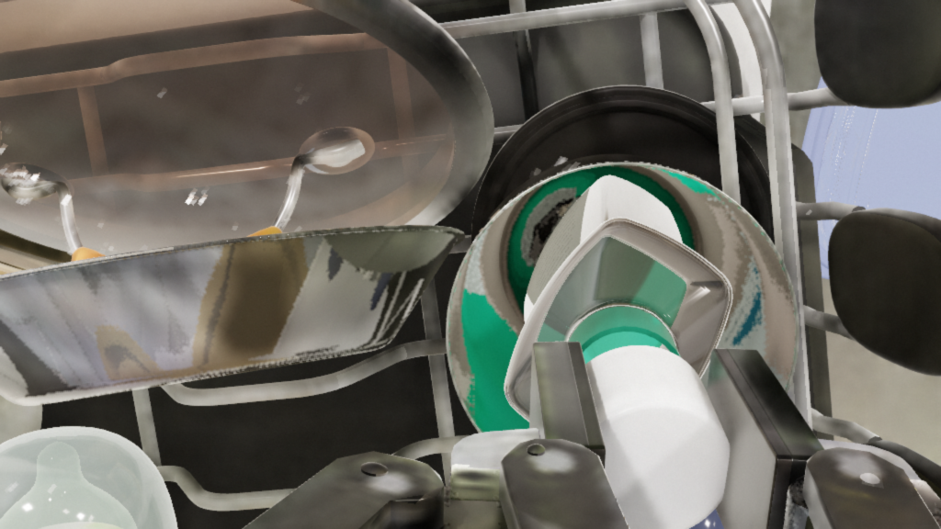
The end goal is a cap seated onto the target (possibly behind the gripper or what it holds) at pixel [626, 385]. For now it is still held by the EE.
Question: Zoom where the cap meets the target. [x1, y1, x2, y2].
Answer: [510, 239, 800, 529]
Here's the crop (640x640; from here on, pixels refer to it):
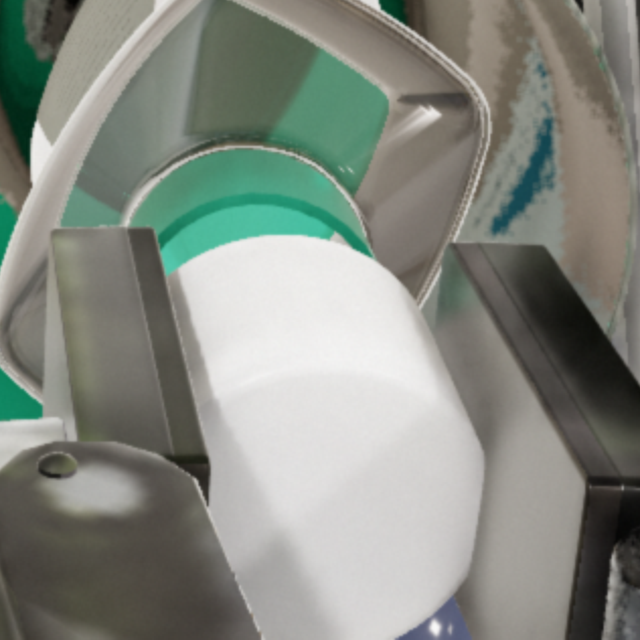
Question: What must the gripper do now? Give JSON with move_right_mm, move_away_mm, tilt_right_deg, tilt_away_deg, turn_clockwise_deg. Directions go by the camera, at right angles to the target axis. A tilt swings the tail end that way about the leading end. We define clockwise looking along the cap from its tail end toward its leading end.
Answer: {"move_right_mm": -0.3, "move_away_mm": -1.6, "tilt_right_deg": -3, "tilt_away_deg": -13, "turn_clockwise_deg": 0}
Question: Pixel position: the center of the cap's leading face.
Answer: (272, 379)
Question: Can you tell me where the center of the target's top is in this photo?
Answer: (256, 323)
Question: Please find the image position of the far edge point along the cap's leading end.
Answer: (298, 513)
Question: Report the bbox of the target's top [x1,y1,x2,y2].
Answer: [123, 193, 390, 450]
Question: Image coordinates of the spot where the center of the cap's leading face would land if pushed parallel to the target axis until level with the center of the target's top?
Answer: (264, 342)
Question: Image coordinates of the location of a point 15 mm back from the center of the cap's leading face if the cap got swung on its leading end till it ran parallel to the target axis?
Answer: (286, 448)
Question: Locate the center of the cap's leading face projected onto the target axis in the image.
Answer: (264, 358)
